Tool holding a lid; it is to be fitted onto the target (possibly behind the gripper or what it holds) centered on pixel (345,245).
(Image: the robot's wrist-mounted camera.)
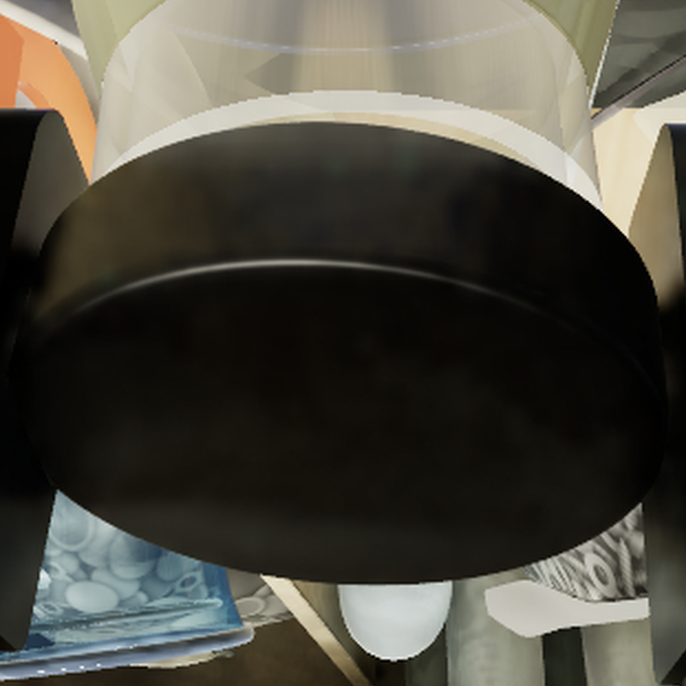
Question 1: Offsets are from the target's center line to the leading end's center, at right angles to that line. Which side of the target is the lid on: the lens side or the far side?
the far side
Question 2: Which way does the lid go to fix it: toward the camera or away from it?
Toward the camera, 6.8 mm.
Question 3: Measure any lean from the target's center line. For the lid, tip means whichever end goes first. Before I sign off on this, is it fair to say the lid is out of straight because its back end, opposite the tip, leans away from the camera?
No
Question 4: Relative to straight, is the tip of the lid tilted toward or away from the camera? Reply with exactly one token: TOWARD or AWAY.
AWAY
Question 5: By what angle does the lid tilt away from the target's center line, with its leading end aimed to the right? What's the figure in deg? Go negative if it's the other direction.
4
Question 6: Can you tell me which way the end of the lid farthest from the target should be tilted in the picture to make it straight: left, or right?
Right
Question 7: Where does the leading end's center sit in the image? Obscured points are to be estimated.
(344, 328)
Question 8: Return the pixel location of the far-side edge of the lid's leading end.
(342, 473)
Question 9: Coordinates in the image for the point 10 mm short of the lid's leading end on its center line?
(335, 438)
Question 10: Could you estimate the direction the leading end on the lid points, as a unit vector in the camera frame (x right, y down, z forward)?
[0.06, -0.75, 0.66]
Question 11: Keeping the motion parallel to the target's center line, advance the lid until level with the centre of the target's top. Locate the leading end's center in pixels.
(344, 286)
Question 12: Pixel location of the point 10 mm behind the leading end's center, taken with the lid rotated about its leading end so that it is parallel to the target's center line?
(345, 446)
